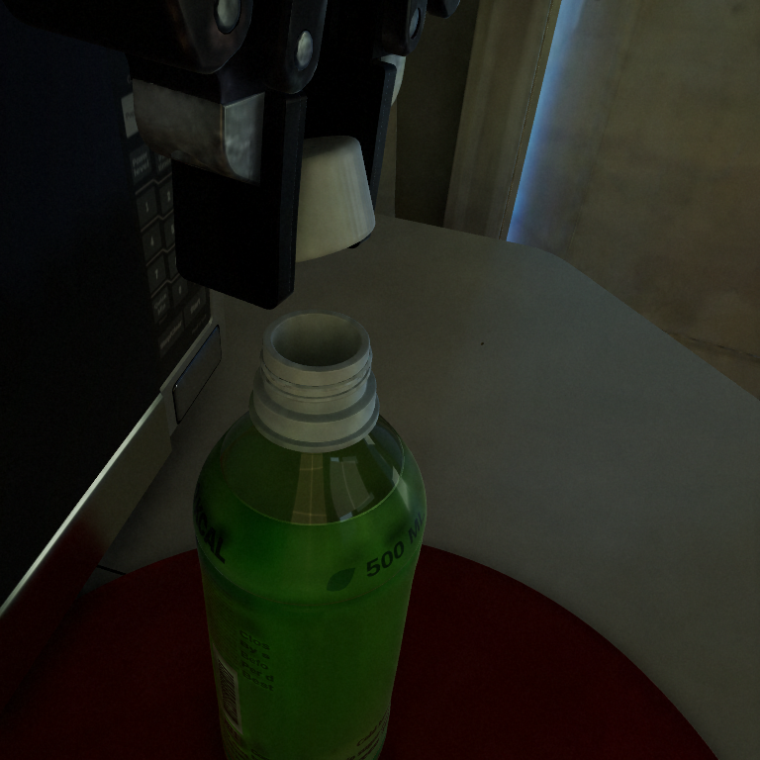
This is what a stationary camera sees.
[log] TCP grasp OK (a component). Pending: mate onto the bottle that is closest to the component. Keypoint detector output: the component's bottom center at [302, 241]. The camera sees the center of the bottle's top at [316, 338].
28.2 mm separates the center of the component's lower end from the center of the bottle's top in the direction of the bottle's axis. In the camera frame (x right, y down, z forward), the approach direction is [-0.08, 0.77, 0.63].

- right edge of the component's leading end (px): [376, 226]
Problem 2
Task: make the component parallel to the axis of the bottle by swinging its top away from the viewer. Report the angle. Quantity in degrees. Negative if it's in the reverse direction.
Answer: -13
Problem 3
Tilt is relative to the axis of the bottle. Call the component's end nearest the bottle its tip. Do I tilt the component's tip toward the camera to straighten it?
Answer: No.
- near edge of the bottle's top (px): [316, 372]
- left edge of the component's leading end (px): [228, 257]
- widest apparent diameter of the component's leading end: 151 px
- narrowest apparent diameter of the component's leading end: 39 px
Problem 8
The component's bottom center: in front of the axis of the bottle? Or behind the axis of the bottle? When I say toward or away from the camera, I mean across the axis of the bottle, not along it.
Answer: in front
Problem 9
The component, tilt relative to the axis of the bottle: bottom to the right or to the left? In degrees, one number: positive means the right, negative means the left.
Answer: 14
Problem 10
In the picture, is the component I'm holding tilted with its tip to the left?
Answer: No
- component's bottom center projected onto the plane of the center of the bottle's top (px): [301, 354]
